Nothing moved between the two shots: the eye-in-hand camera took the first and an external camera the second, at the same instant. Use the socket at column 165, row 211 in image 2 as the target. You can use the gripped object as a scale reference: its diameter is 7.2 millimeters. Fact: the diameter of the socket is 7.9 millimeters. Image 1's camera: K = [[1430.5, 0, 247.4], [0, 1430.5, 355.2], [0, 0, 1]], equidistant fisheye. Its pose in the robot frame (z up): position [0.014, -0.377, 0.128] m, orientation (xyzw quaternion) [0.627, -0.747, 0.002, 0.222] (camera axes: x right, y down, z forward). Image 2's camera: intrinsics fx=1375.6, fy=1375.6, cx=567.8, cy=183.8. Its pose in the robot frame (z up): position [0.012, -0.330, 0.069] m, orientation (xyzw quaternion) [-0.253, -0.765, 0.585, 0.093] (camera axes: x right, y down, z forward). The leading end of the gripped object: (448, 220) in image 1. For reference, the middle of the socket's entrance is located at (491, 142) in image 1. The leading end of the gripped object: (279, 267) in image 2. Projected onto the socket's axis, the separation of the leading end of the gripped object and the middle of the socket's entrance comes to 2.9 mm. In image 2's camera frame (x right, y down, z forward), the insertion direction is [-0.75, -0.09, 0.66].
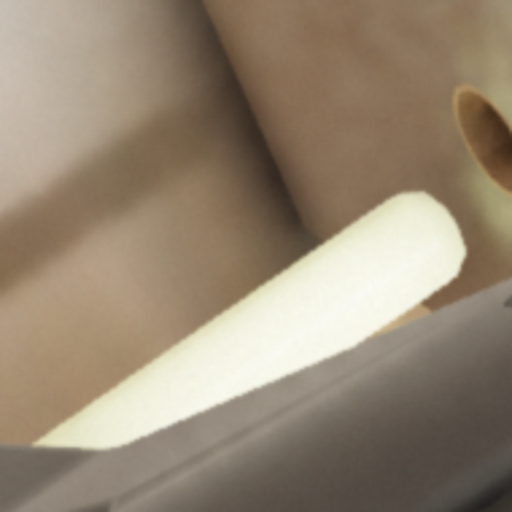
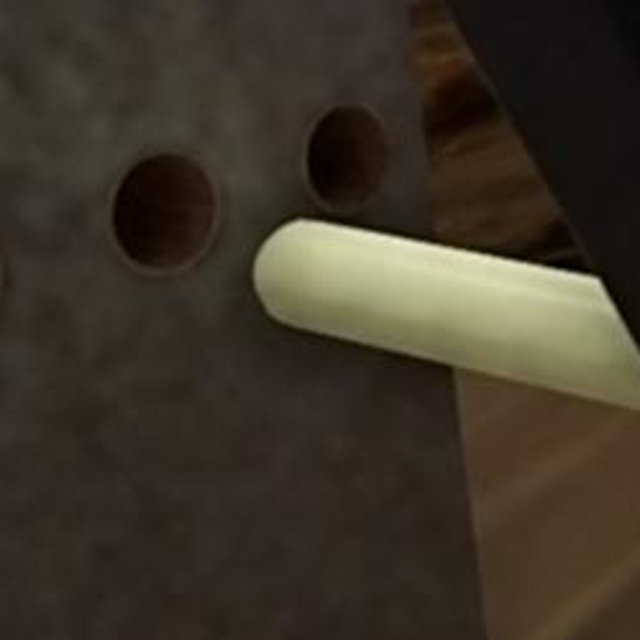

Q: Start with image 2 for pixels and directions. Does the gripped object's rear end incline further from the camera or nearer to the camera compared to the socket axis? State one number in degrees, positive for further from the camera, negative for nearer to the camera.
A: 6
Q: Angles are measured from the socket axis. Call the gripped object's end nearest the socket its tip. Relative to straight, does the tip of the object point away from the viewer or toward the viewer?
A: toward
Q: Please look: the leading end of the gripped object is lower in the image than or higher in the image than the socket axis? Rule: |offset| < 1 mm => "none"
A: lower
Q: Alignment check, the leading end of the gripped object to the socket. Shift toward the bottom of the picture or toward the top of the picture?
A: up
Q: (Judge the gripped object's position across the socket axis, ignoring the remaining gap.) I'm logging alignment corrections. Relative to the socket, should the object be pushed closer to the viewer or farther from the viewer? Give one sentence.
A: It should be pushed closer to the viewer.
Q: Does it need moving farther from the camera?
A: No.
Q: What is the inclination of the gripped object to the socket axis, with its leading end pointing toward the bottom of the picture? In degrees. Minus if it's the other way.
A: -1
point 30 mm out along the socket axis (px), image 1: (107, 369)
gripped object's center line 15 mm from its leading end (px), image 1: (277, 336)
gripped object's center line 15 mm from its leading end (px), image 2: (440, 303)
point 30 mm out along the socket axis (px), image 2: (477, 267)
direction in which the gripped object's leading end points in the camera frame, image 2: [-0.81, -0.12, 0.57]
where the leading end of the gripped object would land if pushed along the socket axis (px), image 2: (255, 262)
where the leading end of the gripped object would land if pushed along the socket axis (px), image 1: (480, 201)
